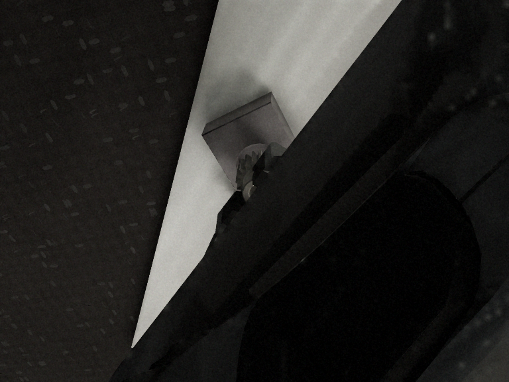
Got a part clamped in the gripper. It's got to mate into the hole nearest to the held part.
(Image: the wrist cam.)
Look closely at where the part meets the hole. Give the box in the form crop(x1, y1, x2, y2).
crop(220, 120, 320, 220)
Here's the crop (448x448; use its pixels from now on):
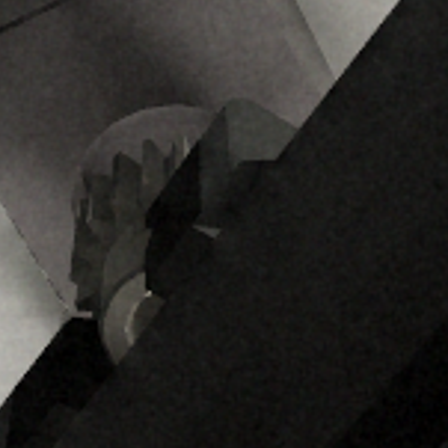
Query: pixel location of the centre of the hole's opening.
[178, 204]
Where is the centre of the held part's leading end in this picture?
[180, 230]
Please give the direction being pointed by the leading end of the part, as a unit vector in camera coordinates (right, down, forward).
[0.02, -0.51, 0.86]
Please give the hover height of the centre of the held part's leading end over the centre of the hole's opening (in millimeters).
11.3
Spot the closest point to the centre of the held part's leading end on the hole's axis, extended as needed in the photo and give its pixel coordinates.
[173, 251]
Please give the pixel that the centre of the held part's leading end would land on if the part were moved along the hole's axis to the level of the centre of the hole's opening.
[184, 183]
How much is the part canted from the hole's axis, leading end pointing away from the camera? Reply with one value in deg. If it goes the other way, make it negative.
-1
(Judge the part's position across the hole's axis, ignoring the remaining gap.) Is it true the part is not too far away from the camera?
Yes
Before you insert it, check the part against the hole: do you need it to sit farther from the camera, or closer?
Farther
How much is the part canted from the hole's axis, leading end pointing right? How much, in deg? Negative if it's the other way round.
-2
